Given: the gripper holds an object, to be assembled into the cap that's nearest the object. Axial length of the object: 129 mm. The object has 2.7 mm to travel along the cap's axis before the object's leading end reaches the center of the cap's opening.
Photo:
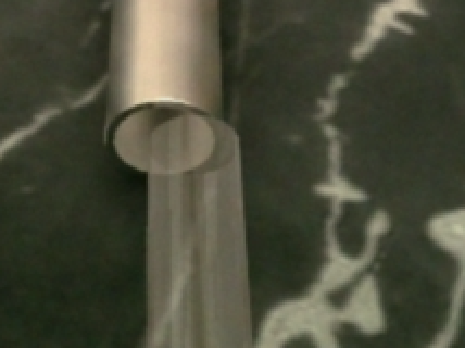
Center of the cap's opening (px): [164, 141]
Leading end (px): [193, 145]
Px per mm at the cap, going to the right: 8.5
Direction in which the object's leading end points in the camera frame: [0.00, -0.66, 0.76]
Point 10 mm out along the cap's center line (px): [163, 210]
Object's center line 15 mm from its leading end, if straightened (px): [195, 254]
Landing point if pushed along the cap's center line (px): [193, 127]
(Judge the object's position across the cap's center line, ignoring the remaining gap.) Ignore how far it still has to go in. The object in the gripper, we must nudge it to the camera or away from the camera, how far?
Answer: Away from the camera, 2.5 mm.
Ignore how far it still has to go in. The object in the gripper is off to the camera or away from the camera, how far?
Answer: To the camera, 2.5 mm.
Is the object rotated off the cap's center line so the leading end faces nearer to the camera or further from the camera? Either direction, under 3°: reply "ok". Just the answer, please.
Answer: ok
